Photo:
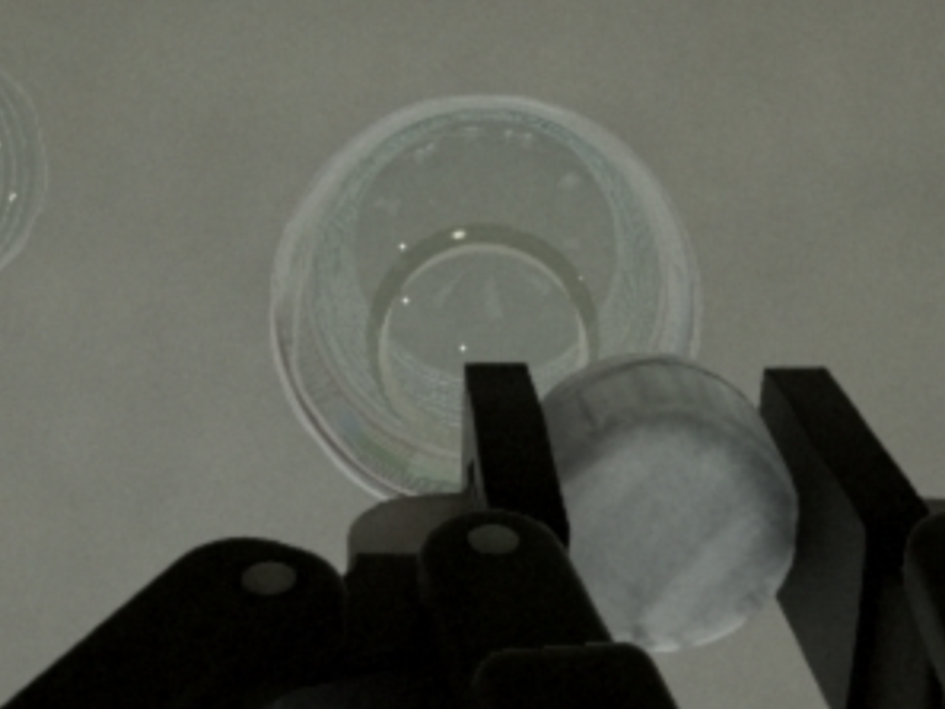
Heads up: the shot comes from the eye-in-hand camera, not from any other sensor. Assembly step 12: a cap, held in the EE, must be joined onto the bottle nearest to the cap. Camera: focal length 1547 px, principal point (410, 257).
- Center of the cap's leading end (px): (642, 471)
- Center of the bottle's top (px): (483, 340)
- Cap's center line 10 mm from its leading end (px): (658, 516)
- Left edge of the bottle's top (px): (365, 339)
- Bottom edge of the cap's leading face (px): (634, 585)
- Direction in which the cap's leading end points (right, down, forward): [-0.02, -0.33, 0.94]
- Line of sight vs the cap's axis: 29°

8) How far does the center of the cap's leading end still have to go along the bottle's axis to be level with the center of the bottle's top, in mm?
Hard to tell when looking along the axis: about 12 to 32 mm. A side view would settle it.
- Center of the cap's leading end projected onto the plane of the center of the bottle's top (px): (621, 427)
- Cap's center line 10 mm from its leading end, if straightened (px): (651, 492)

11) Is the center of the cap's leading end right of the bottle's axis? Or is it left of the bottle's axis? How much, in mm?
17.5 mm right

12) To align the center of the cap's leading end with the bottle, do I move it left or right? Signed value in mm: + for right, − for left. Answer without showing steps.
-17.5

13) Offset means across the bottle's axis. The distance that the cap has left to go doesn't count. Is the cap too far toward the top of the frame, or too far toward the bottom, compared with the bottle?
Too far toward the bottom

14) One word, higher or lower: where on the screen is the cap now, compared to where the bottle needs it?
lower

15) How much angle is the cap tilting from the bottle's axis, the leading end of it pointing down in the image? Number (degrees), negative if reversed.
-15
